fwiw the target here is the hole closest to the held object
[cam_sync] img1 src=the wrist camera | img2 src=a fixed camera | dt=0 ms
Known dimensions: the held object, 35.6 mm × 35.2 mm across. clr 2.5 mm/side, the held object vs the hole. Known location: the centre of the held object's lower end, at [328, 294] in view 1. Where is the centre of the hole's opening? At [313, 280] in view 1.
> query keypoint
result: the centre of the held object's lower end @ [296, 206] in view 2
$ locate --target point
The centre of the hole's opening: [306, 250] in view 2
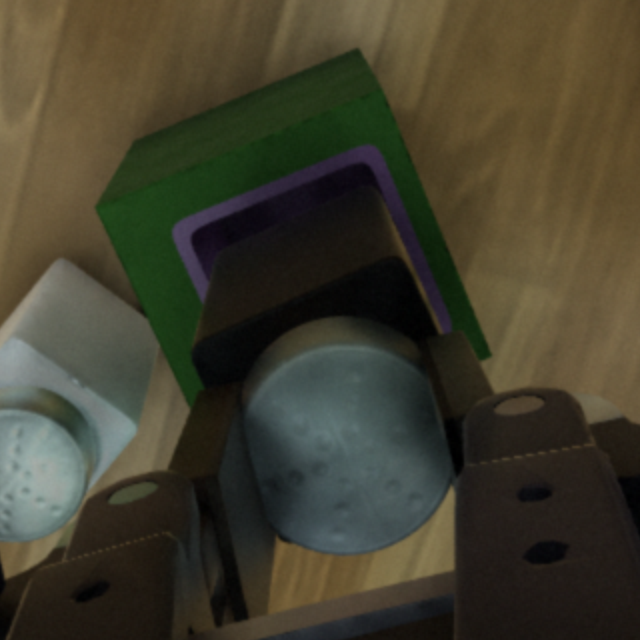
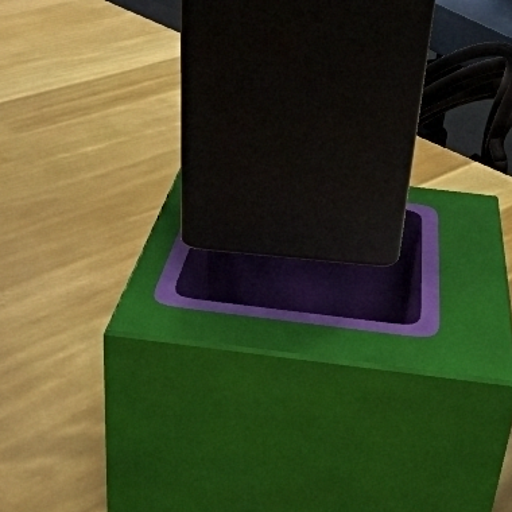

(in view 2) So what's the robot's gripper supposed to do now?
Swing the held object's back end 4° to the far side, pivoting on its leading end. Shift the held object 2.5 mm right. Then guide it straight in.
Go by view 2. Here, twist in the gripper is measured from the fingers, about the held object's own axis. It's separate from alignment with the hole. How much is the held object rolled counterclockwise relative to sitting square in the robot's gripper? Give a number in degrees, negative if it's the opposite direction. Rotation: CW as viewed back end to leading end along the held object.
11
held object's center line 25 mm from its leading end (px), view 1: [333, 340]
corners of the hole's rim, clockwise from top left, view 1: [185, 232], [367, 157], [439, 327], [261, 399]
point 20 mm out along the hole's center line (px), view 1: [317, 320]
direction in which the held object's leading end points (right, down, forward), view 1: [-0.01, -0.10, 0.99]
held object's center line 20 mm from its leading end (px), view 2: [303, 101]
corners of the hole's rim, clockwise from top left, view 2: [213, 187], [422, 211], [421, 326], [171, 296]
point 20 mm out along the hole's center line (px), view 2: [316, 146]
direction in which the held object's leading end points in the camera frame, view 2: [-0.04, 0.81, 0.58]
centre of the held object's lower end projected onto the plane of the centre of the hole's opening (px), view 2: [292, 246]
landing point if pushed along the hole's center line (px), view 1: [326, 279]
